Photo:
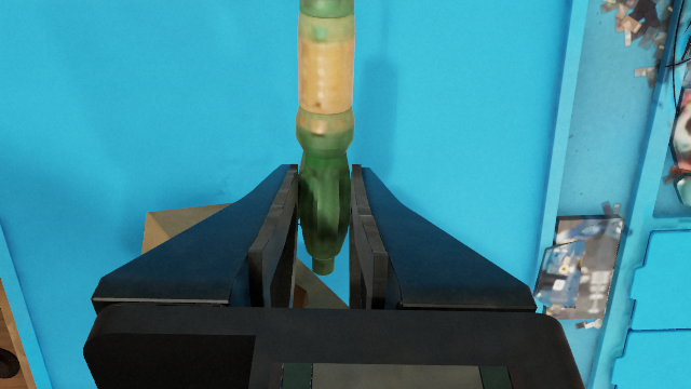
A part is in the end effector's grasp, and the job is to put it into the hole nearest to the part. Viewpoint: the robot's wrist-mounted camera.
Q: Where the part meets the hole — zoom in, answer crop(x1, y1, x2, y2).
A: crop(180, 60, 480, 360)
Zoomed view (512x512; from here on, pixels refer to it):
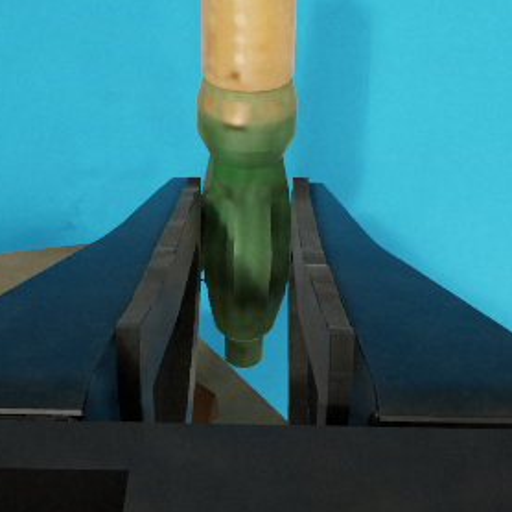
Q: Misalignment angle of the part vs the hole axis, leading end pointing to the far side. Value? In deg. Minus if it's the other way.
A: 9
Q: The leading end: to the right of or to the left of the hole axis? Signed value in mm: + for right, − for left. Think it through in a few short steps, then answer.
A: Leading end at [243, 356], hole at [173, 400]
Gap along the axis ≈ 11.9 mm
Pushed straight in, it lands at [228, 410]
Its miss has a component of 55.4 px right
Scale that way ≈ 5.48 px/mm
Offset = 55.4 / 5.48 = 10.1 mm
So: 10.1
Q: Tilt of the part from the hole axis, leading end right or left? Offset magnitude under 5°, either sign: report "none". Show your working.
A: Leading end at [243, 356]
50 mm back along its center line: [247, 98]
If it were straight, that would be at [318, 92]
The difference has a component of 66.7 px left
At about 6.5 px/mm, that's 66.7 / 6.5 = 10.3 mm
Its tail end leans asin(10.3 / 50) = 12° that way, so its leading end points right
So: right
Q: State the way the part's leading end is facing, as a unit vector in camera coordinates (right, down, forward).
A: [-0.03, 0.84, 0.54]
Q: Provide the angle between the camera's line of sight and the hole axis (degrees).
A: 55°
